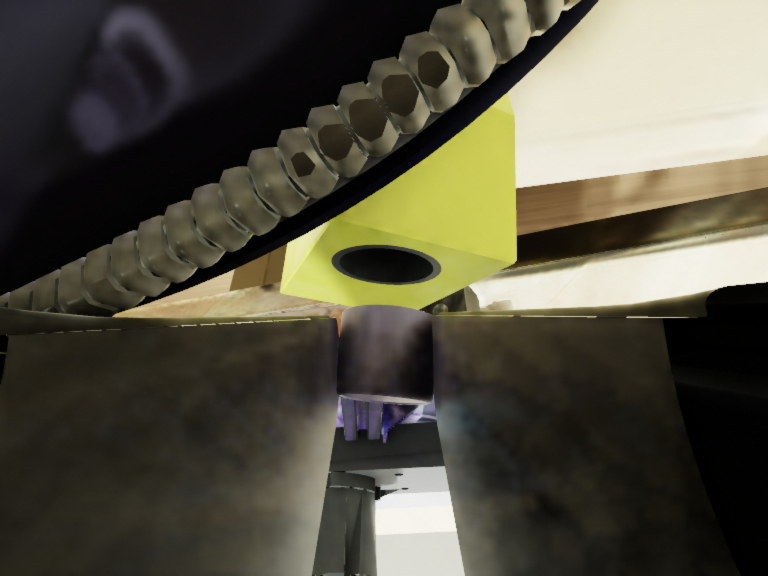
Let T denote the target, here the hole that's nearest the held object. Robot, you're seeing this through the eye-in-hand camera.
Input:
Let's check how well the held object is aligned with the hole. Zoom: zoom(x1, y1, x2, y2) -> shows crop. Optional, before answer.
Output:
zoom(260, 170, 530, 440)
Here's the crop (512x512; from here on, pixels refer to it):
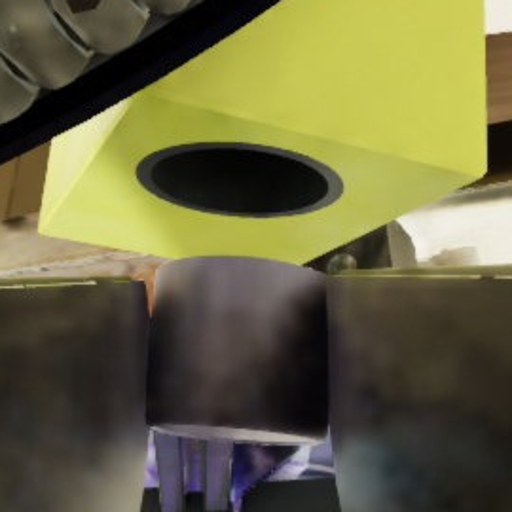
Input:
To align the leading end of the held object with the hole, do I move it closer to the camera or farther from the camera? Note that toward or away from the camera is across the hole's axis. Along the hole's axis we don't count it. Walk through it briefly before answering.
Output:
Leading end at (246, 281), hole at (239, 184)
Gap along the axis ≈ 10.9 mm
Pushed straight in, it lands at (253, 179)
Its miss has a component of 5.9 px closer to the camera
Scale that way ≈ 3.43 px/mm
Offset = 5.9 / 3.43 = 1.7 mm
Final answer: Farther
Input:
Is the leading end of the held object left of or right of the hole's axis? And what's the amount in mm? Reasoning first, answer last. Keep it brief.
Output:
Leading end at (246, 281), hole at (239, 184)
Gap along the axis ≈ 10.9 mm
Pushed straight in, it lands at (253, 179)
Its miss has a component of 14.1 px right
Scale that way ≈ 9.59 px/mm
Offset = 14.1 / 9.59 = 1.5 mm
Final answer: Right, 1.5 mm
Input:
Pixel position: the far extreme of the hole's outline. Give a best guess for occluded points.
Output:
(237, 212)
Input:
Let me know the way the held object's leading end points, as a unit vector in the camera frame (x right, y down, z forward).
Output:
[0.09, -0.94, 0.32]
